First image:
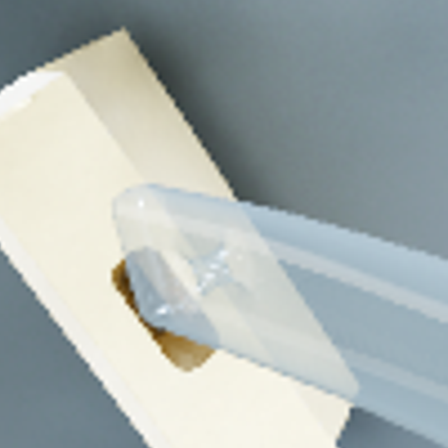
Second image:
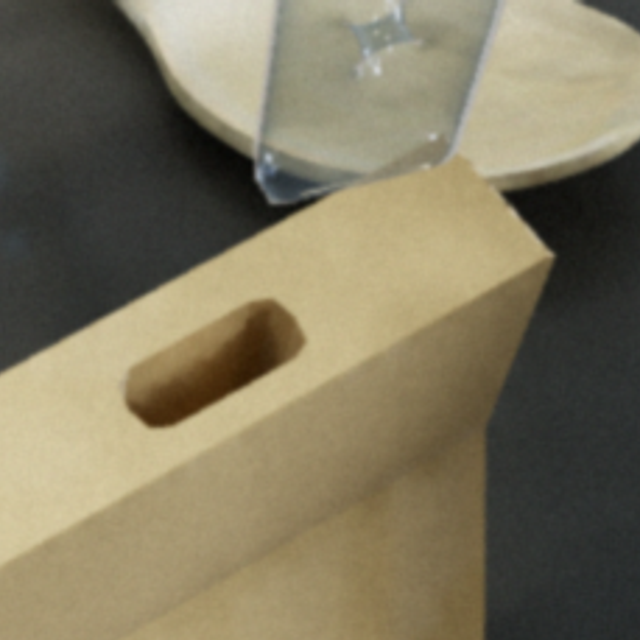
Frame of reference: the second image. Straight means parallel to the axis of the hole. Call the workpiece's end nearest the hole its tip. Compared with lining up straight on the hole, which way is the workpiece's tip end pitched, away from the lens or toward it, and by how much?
Away from the lens, 8°
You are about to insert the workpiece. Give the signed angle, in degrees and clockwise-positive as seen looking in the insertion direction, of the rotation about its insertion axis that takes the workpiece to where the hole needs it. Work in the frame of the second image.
-18°
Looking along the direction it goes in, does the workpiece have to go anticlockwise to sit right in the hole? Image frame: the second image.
Yes
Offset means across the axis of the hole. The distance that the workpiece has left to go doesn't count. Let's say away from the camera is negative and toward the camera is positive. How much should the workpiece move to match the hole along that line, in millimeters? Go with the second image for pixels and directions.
+8 mm
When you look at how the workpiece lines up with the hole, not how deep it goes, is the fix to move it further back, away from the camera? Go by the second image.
No
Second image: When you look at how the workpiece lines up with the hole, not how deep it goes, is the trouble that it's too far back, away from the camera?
Yes
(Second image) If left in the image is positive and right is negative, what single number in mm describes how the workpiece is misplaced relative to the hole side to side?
-7 mm
